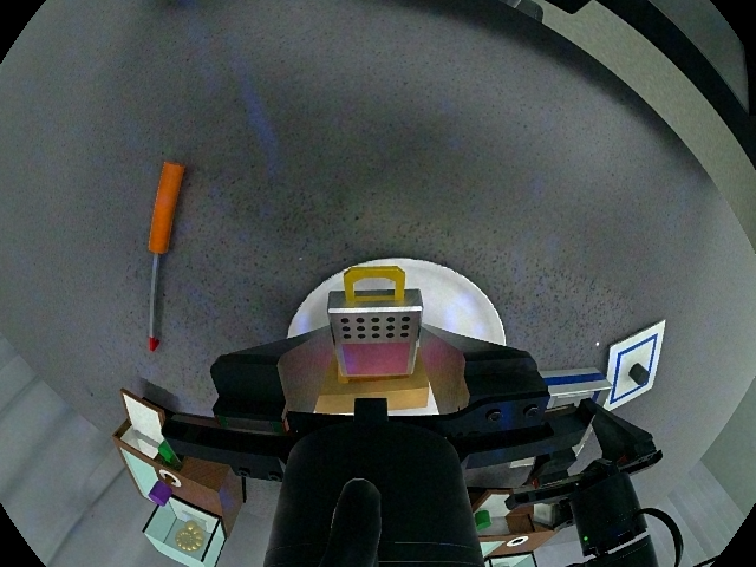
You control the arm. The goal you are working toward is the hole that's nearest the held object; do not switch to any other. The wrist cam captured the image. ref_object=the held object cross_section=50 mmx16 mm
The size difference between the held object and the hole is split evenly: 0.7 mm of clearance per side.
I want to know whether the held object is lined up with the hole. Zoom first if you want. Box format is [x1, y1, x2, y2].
[270, 200, 460, 390]
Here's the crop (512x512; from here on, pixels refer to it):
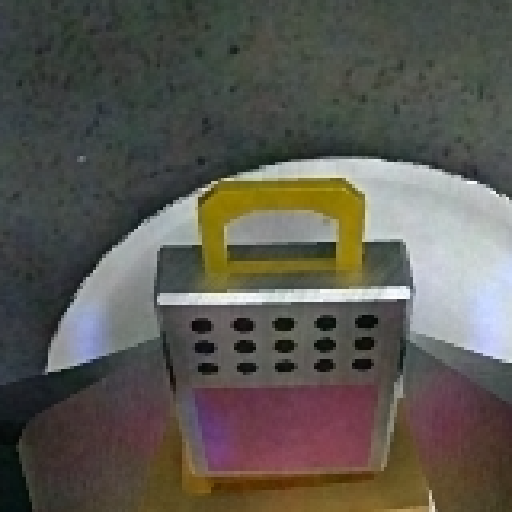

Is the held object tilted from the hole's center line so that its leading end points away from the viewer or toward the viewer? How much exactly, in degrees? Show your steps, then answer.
Leading end at (287, 450)
50 mm back along its center line: (284, 331)
If it were straight, that would be at (259, 357)
The difference has a component of 20.1 px away from the viewer
At about 4.06 px/mm, that's 20.1 / 4.06 = 5.0 mm
Its tail end leans asin(5.0 / 50) = 6° that way, so its leading end points toward the viewer
Answer: 6° toward

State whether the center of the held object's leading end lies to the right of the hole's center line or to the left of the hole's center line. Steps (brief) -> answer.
Leading end at (287, 450), hole at (278, 458)
Gap along the axis ≈ 4.9 mm
Pushed straight in, it lands at (289, 457)
Its miss has a component of 10.7 px to the right
Scale that way ≈ 3.78 px/mm
Offset = 10.7 / 3.78 = 2.8 mm
Answer: Right

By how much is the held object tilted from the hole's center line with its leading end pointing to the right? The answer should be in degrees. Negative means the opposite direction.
-8

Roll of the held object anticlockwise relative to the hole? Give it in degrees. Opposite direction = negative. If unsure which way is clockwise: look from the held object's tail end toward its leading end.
-1

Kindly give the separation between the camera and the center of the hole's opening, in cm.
21.8 cm

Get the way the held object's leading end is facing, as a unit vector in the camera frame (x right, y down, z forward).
[0.01, 0.72, 0.69]

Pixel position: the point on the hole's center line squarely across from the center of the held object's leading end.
(276, 451)
